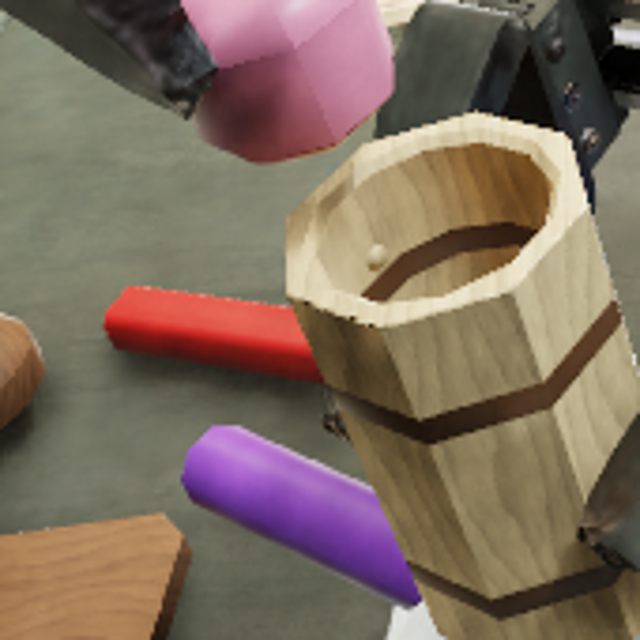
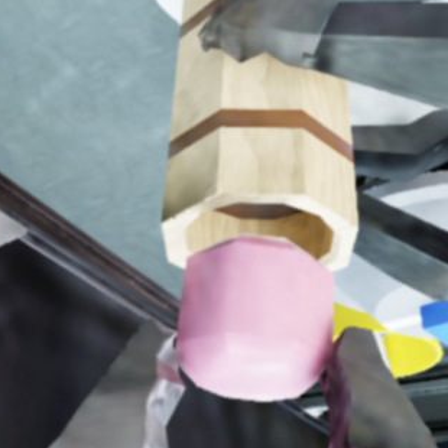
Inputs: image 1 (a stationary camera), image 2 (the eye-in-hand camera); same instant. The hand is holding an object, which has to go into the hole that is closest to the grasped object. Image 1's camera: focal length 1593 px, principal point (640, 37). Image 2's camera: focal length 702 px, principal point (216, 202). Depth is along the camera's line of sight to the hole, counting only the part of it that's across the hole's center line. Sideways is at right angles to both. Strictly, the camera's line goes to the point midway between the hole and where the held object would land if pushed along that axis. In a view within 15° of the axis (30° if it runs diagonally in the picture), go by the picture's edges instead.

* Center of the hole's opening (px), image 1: (432, 212)
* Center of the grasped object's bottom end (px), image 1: (309, 116)
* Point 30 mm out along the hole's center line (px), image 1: (367, 34)
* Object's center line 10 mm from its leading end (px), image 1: (285, 61)
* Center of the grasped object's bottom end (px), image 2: (258, 257)
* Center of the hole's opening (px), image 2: (257, 246)
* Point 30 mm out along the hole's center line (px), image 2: (256, 376)
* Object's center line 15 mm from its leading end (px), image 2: (253, 331)
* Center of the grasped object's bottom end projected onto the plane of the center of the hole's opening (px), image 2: (259, 201)
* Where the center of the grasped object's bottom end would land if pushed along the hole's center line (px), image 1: (338, 186)
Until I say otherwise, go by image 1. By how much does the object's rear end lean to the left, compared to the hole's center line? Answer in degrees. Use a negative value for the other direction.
+1
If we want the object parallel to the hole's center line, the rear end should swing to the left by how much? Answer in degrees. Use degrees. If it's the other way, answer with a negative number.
-1
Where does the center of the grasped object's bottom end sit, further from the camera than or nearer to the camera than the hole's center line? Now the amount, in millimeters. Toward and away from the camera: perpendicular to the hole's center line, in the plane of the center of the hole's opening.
14.8 mm further
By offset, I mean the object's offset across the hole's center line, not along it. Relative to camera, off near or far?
Far
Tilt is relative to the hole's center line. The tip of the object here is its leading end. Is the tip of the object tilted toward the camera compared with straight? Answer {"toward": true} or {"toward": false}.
{"toward": false}
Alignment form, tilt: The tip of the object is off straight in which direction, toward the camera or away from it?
The tip is off straight by 4° away from the camera.
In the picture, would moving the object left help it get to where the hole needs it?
No
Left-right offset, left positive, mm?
11.0 mm
